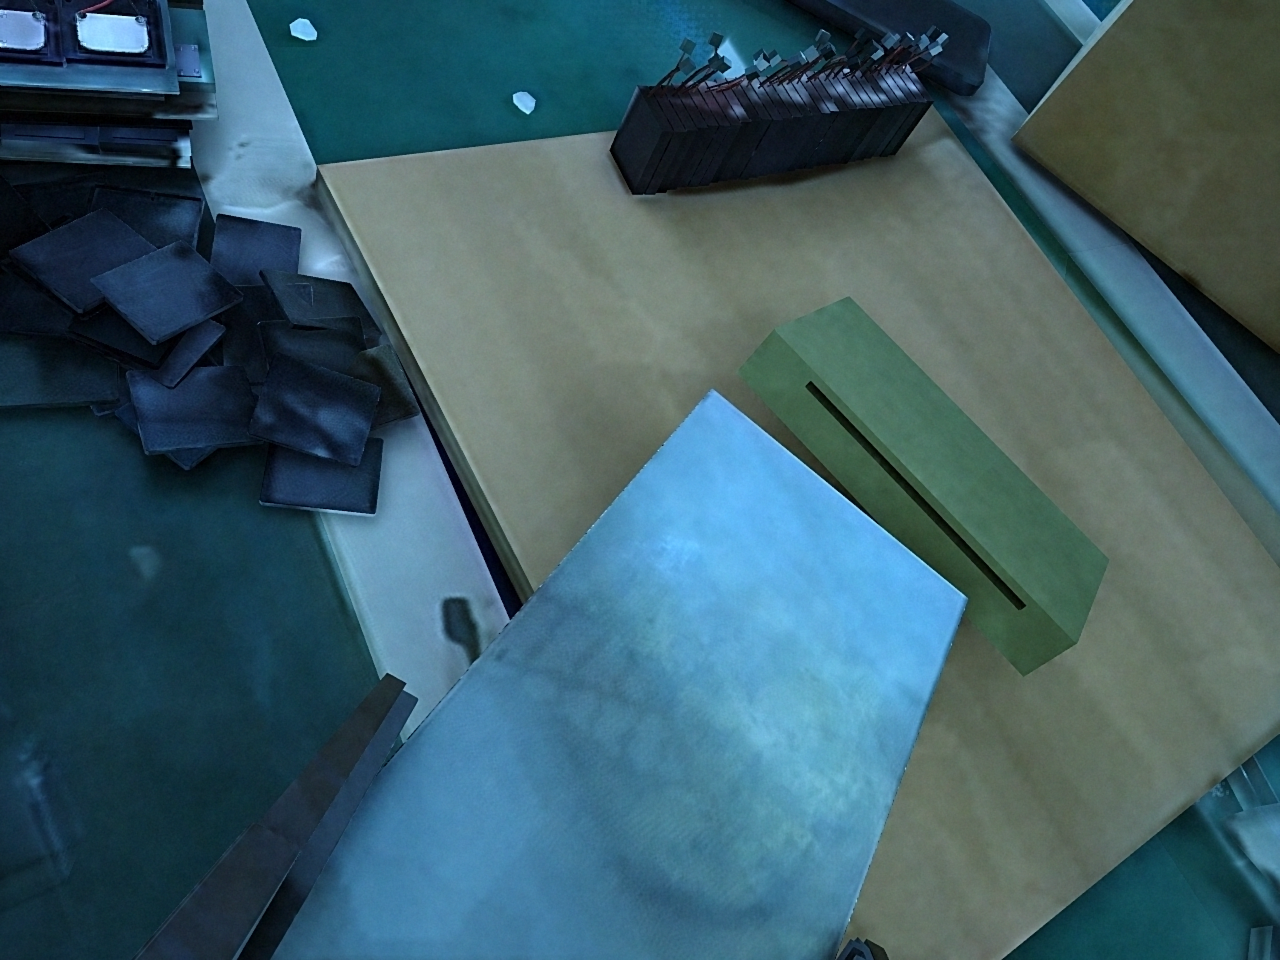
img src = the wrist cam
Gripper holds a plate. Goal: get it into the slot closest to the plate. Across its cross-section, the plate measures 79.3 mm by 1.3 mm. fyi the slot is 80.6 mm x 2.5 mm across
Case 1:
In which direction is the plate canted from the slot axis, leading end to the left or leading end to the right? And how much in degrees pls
left, 3°
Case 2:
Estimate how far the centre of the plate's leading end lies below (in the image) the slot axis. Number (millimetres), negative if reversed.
-8.4
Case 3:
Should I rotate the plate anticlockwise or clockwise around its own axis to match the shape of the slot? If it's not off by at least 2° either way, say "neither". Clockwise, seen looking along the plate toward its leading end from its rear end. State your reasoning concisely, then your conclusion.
Across its leading end, its midline runs from (711, 389) to (966, 599)
Matched to the slot, that would run from (713, 388) to (964, 600)
So it's rolled about 1° anticlockwise
=> neither
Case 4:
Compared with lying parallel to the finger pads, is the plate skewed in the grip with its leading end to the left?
no
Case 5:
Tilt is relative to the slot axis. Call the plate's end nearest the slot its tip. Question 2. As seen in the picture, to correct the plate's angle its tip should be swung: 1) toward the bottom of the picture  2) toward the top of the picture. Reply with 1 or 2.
1
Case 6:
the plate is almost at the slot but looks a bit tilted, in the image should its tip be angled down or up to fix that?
its tip should be angled down.
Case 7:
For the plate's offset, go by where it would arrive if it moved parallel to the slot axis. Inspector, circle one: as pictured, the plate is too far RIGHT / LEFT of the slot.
Left
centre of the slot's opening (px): (912, 493)
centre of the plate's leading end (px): (838, 494)
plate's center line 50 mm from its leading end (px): (758, 631)
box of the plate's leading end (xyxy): [710, 388, 968, 600]
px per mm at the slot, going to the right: 3.8
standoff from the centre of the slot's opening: 30.8 mm
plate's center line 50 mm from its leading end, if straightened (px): (745, 574)
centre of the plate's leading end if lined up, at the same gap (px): (872, 534)
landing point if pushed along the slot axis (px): (881, 456)
